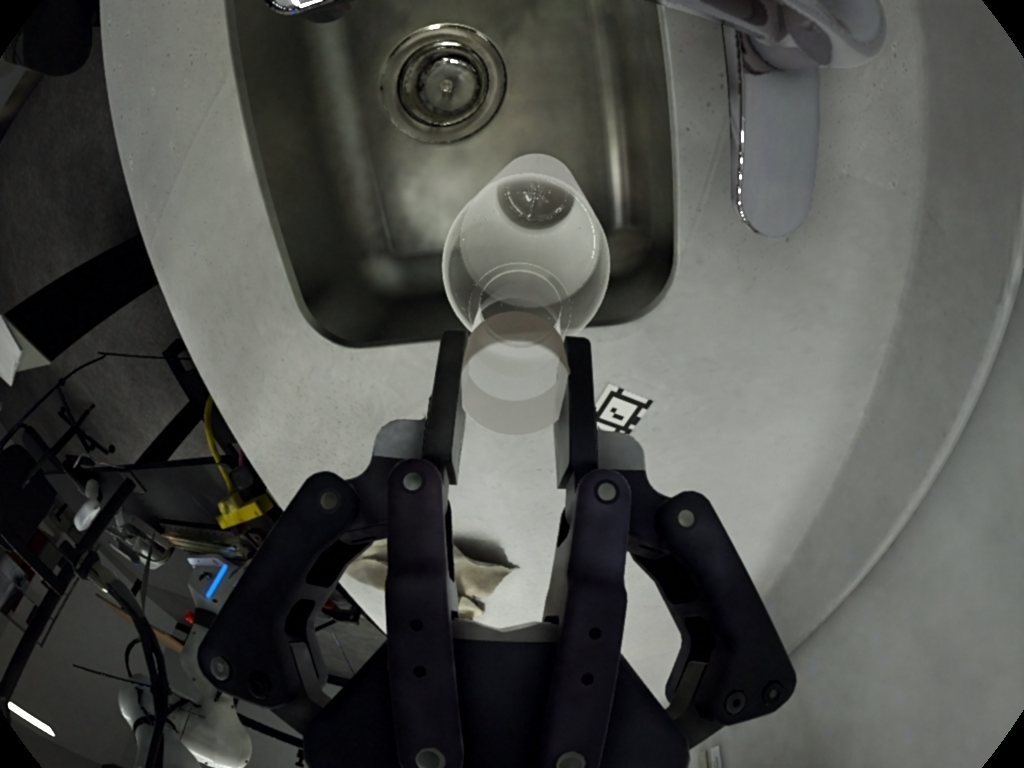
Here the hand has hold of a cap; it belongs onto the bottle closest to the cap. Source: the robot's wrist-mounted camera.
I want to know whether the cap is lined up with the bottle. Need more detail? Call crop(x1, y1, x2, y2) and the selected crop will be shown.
crop(370, 190, 590, 410)
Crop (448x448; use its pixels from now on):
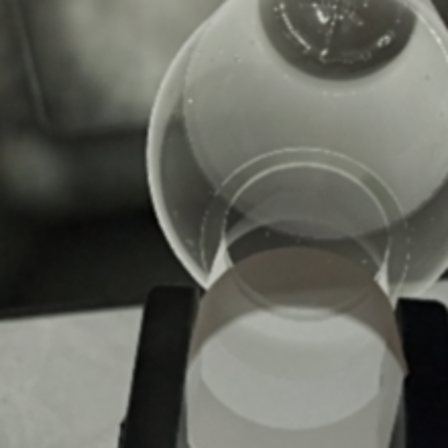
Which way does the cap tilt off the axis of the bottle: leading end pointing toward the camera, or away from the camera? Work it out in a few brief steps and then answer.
If it were straight, the cap would be seen about 31° from end-on
It's seen about 29° from end-on
Its back end leans 31 - 29 = 2° toward the camera, so its leading end points away from the camera
So: Away
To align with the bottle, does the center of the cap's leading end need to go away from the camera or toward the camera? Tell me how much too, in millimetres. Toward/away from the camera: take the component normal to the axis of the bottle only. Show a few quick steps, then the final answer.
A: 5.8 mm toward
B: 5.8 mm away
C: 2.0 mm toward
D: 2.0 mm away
Leading end at (295, 343), bottle at (304, 251)
Gap along the axis ≈ 18.4 mm
Pushed straight on, it lands at (303, 284)
Its miss has a component of 32.6 px away from the camera
Scale that way ≈ 5.62 px/mm
Offset = 32.6 / 5.62 = 5.8 mm
So: A
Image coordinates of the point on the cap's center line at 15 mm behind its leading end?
(295, 400)
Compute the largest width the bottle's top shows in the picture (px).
210 px
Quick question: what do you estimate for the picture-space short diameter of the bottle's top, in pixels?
188 px
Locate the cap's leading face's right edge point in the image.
(397, 354)
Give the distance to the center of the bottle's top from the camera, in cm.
13.5 cm
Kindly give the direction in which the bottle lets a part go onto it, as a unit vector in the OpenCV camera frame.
[0.08, -0.57, 0.82]
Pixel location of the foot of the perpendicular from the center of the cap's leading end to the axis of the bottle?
(296, 307)
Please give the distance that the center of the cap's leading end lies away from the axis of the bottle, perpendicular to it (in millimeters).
5.8 mm
